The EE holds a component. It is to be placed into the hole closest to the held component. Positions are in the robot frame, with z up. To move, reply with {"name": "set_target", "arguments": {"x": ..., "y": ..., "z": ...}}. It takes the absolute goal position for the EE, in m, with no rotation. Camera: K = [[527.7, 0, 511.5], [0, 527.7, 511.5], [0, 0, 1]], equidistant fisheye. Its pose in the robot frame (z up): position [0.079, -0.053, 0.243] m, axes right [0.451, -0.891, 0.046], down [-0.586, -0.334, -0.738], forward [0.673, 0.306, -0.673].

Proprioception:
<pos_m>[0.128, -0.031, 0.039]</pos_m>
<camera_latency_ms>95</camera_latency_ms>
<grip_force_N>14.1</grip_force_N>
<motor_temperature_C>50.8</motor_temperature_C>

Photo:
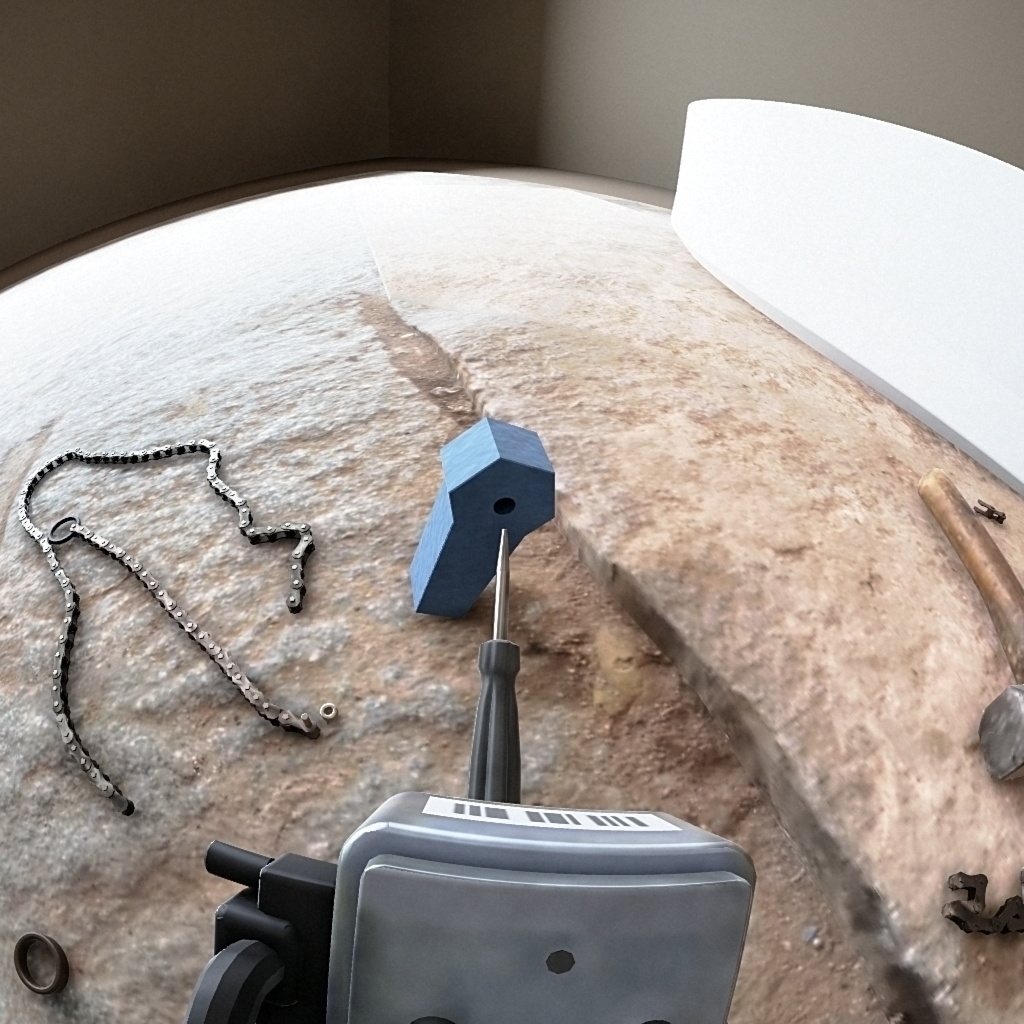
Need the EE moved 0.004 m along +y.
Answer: {"name": "set_target", "arguments": {"x": 0.128, "y": -0.027, "z": 0.039}}
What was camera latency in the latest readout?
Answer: 95 ms
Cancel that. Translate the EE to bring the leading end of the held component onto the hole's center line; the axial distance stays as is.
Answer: {"name": "set_target", "arguments": {"x": 0.130, "y": -0.033, "z": 0.041}}
